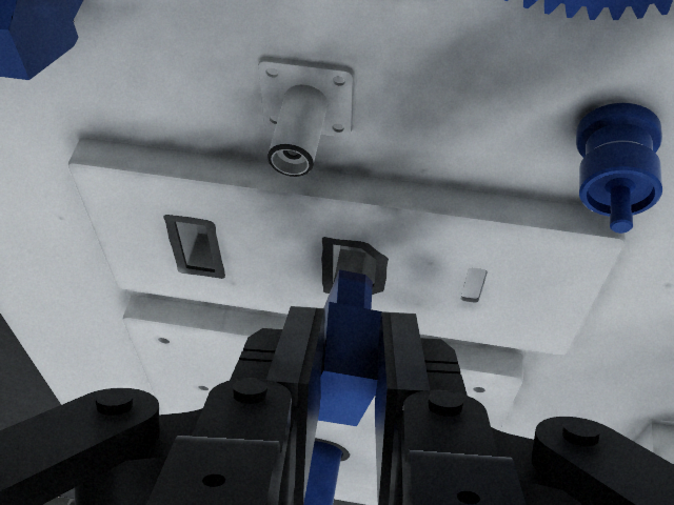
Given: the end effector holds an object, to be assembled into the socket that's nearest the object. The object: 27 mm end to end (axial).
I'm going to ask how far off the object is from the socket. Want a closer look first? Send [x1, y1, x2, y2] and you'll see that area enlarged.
[210, 180, 460, 430]
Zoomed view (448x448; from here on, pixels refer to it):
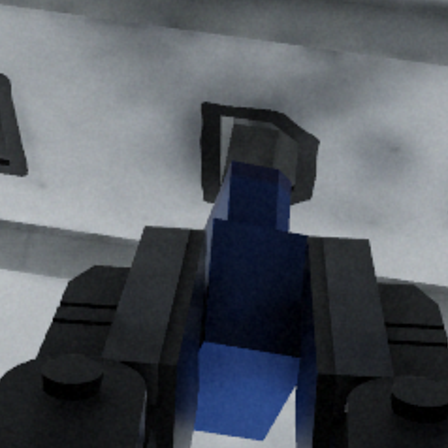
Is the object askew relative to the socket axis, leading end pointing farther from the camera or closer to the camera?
Farther
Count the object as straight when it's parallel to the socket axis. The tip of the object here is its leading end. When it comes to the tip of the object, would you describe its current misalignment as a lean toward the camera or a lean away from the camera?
Away
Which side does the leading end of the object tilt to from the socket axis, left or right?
Left
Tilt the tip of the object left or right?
Right
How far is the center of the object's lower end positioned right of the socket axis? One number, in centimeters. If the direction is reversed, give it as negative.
0.0
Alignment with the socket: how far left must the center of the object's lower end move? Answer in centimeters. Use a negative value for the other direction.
0.0
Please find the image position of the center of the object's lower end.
[247, 204]
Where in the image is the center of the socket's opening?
[257, 162]
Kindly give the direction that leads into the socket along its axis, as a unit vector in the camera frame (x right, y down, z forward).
[0.16, -0.81, 0.56]
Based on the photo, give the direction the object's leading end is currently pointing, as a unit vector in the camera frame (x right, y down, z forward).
[0.06, -0.79, 0.62]
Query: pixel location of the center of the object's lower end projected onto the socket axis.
[249, 205]
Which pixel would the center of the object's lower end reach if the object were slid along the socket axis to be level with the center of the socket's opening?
[255, 160]
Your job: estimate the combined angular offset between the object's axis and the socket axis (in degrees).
7.0
